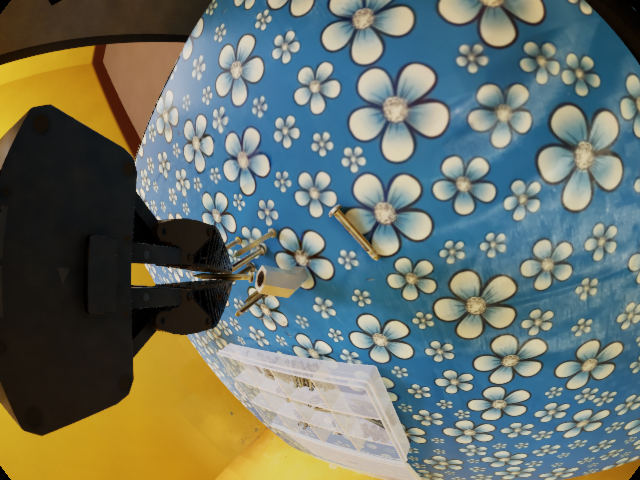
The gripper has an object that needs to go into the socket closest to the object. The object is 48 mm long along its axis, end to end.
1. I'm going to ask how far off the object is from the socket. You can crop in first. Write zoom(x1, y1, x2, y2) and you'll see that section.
zoom(190, 230, 290, 330)
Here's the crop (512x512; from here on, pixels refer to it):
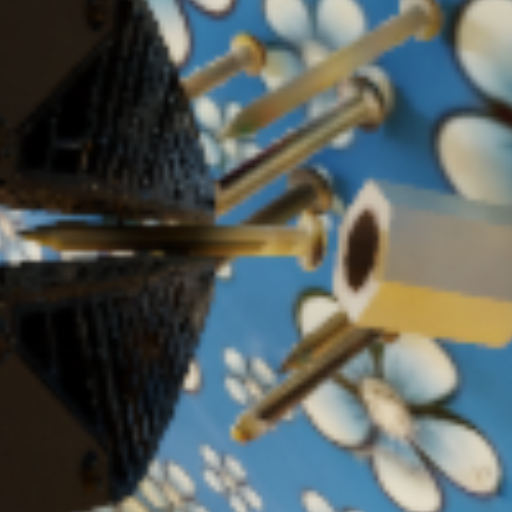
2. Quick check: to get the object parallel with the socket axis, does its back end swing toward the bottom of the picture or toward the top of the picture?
up
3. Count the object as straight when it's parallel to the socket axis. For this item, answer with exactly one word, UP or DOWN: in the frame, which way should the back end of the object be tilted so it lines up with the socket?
UP
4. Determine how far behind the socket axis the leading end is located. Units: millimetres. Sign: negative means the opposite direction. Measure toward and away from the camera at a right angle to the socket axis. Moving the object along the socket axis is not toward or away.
-3
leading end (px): [323, 241]
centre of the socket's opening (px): [360, 250]
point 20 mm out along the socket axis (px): [243, 228]
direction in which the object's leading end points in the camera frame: [0.83, 0.07, 0.55]
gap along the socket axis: 8 mm
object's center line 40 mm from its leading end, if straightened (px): [74, 191]
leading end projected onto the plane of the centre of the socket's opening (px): [368, 250]
